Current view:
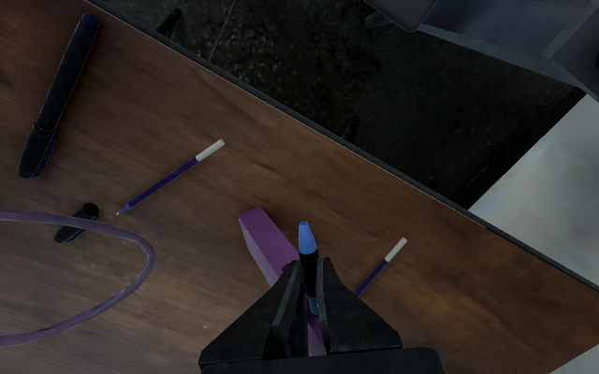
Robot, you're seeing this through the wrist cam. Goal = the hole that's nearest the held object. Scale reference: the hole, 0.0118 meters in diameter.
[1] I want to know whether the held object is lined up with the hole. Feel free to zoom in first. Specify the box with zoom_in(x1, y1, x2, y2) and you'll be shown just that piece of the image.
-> zoom_in(260, 240, 360, 340)
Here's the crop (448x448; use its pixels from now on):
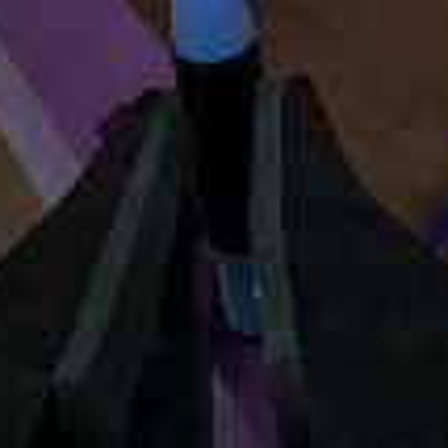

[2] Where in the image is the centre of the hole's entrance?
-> (267, 308)

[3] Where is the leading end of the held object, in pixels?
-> (263, 313)

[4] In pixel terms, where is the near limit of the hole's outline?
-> (275, 346)

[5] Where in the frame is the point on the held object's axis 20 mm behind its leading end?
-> (239, 178)

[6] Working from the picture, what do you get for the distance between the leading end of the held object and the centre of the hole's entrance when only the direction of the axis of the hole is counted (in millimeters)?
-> 2 mm

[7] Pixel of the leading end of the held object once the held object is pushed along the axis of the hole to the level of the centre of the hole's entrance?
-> (266, 325)

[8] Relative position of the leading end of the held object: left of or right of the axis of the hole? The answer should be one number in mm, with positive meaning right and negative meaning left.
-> -1

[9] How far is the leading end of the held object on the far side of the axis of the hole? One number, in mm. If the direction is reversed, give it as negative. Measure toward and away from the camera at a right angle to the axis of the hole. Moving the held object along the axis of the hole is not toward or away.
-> -3

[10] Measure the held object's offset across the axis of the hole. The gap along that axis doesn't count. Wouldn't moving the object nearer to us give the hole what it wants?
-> No

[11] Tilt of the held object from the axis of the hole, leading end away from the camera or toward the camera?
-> Toward

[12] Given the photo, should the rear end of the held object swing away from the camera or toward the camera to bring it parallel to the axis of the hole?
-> Toward

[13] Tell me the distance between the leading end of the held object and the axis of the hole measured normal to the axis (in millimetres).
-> 3 mm
